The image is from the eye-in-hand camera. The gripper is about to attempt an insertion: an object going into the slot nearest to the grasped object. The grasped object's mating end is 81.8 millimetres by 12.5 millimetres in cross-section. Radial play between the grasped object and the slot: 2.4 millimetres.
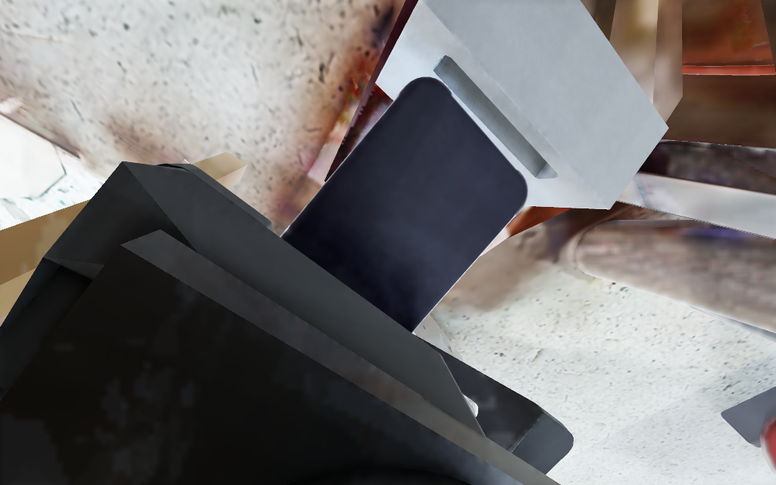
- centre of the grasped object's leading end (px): (482, 133)
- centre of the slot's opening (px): (497, 124)
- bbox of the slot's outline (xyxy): [430, 52, 561, 179]
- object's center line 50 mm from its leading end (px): (413, 213)
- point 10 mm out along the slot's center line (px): (486, 140)
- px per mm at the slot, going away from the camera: 1.1
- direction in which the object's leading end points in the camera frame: [0.65, -0.76, -0.04]
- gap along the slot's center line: 15 mm
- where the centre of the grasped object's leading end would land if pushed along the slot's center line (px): (500, 109)
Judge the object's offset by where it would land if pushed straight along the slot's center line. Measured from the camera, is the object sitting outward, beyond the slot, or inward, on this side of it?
Inward
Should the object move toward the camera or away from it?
away
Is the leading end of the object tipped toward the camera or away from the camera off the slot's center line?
toward
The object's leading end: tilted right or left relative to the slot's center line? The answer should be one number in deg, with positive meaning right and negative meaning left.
4.4
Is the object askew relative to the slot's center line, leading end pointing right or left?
right
